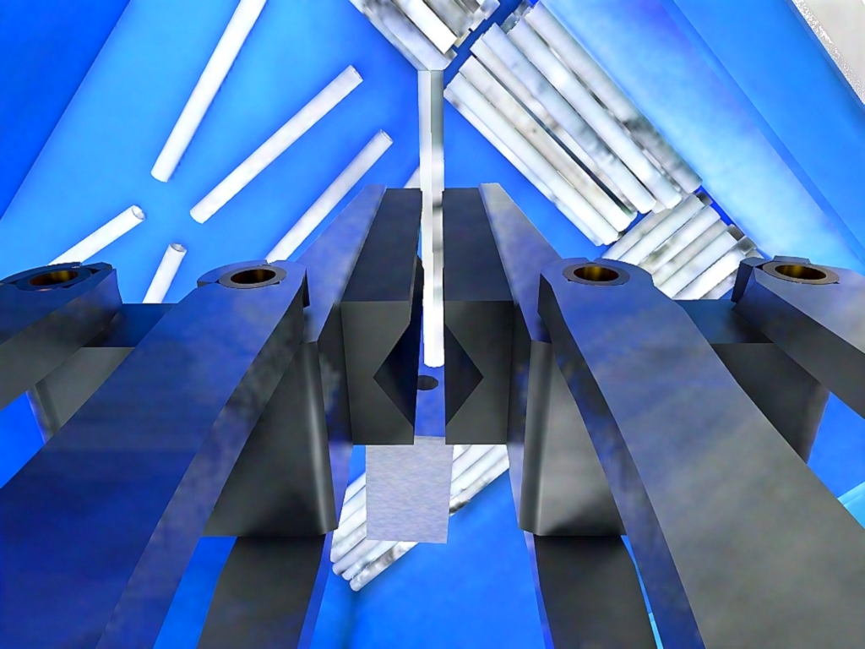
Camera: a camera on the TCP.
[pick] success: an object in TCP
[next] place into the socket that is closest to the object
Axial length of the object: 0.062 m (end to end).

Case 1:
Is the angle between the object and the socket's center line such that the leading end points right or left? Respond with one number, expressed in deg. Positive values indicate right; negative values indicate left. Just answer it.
3
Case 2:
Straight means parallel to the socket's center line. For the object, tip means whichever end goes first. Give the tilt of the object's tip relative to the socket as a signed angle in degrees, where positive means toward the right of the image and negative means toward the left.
+3°
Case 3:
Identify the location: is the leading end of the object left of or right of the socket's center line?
right
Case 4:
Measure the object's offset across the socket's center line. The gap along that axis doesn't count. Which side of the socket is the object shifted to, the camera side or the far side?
The camera side, 2 mm.
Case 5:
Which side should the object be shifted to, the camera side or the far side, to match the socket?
The far side, 2 mm.
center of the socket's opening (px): [423, 382]
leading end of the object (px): [434, 361]
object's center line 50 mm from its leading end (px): [430, 137]
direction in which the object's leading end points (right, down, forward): [0.02, 0.90, 0.43]
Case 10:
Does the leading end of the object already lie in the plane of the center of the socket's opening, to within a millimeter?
no
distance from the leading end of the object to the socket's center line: 3 mm
